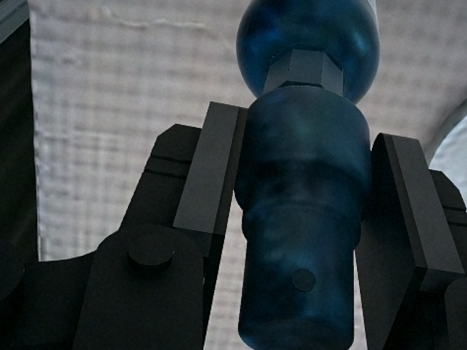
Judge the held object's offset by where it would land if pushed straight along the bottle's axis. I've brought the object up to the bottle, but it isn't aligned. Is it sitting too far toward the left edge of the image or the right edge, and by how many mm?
The right edge, 1.6 mm

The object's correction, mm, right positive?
-1.6 mm

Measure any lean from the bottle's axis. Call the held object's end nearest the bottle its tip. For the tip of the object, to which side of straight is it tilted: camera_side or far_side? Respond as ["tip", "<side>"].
["tip", "camera_side"]

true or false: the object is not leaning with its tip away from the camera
true

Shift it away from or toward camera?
Away

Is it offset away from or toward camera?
Toward

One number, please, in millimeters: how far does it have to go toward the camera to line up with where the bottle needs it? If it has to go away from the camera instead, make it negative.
-7.1 mm
